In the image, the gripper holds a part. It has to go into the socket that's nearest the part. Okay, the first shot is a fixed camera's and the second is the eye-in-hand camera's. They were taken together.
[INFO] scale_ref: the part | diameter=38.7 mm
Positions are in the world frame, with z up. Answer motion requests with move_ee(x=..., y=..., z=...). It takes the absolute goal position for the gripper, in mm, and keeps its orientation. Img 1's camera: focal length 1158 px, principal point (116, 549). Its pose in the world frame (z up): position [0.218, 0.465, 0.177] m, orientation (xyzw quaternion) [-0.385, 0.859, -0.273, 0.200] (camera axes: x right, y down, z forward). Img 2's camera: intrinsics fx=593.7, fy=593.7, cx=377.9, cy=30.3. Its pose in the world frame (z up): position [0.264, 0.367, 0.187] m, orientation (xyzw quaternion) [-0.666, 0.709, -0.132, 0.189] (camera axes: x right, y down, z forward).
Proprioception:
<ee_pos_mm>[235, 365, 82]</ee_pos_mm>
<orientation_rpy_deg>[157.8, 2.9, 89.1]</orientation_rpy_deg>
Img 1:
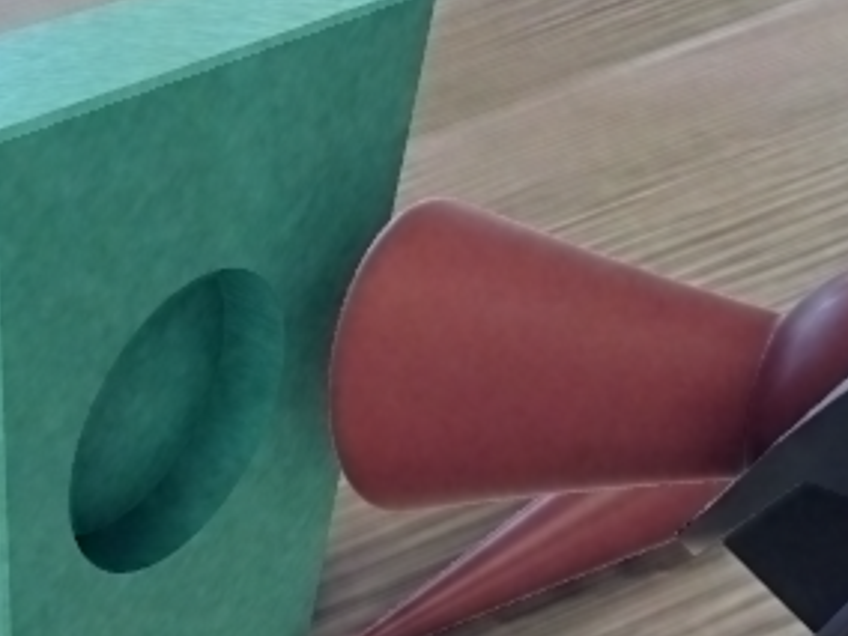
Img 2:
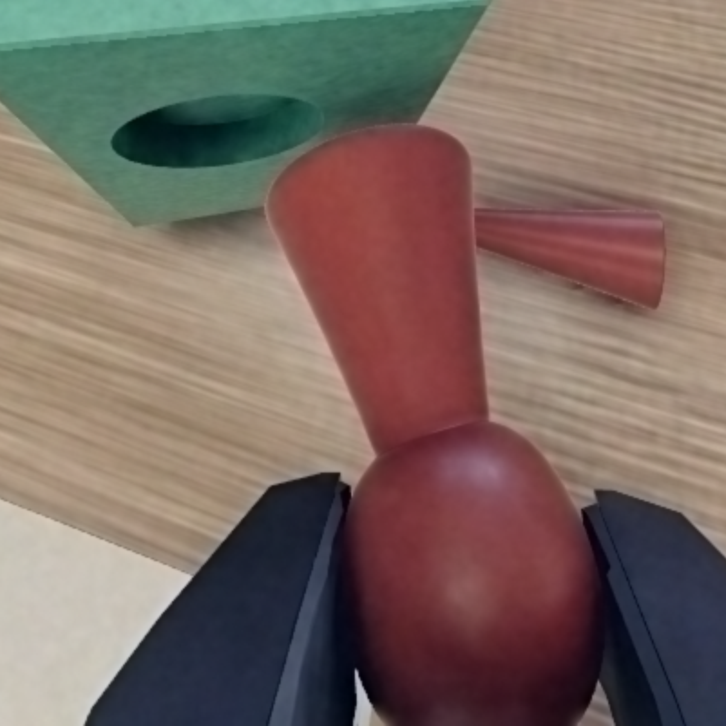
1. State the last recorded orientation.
[157.8, 2.9, 89.1]
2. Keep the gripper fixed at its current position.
move_ee(x=235, y=365, z=82)
